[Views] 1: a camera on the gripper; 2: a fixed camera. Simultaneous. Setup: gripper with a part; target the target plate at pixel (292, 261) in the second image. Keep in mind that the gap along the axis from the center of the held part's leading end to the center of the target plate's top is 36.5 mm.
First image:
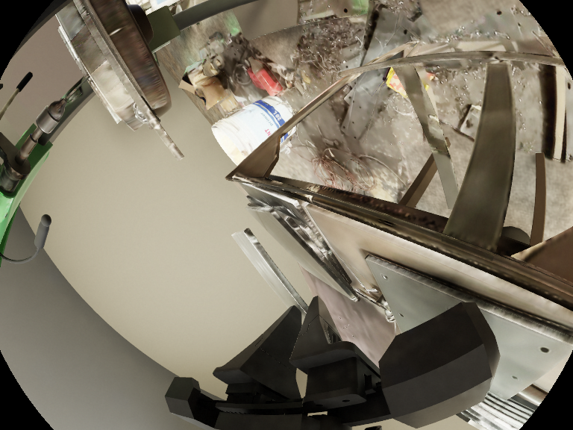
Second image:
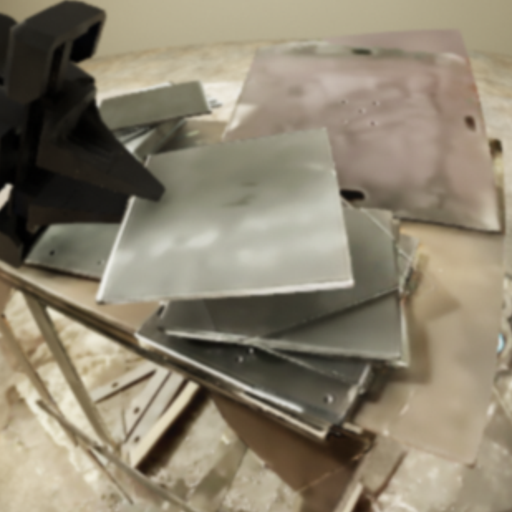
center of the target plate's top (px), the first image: x=292, y=250
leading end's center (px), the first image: x=279, y=284
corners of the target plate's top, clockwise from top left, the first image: x=244, y=207, x=269, y=210, x=356, y=303, x=304, y=269
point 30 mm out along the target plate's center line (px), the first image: x=273, y=269
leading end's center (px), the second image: x=226, y=207
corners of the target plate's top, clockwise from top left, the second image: x=217, y=200, x=392, y=208, x=403, y=357, x=156, y=329
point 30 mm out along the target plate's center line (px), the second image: x=291, y=218
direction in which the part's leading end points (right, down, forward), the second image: [0.32, 0.63, 0.71]
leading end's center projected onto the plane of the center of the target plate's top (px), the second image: x=234, y=258
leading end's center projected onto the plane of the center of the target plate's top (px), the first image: x=305, y=256
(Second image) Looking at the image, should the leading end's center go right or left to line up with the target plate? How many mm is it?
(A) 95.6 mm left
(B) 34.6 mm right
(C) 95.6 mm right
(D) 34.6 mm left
B
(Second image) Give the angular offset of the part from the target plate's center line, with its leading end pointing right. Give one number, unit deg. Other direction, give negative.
6
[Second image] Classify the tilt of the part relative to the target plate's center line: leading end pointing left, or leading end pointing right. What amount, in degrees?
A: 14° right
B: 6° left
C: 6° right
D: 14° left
C
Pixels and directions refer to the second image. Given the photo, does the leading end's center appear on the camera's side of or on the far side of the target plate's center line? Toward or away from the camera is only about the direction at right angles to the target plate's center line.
far side
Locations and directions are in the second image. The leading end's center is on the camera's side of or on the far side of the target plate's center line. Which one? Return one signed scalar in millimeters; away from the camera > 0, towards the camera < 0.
7.2
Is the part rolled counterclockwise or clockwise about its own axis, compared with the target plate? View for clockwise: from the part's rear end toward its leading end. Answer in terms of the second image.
counterclockwise
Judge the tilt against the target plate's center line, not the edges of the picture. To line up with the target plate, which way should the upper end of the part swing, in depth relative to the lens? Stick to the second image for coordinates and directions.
Away from the lens
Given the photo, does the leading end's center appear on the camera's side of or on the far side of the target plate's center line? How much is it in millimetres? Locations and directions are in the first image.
32.4 mm to the camera's side
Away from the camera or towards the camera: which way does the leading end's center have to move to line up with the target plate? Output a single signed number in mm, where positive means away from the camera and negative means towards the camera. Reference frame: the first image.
32.4
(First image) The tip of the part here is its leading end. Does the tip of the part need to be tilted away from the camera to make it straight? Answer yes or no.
no
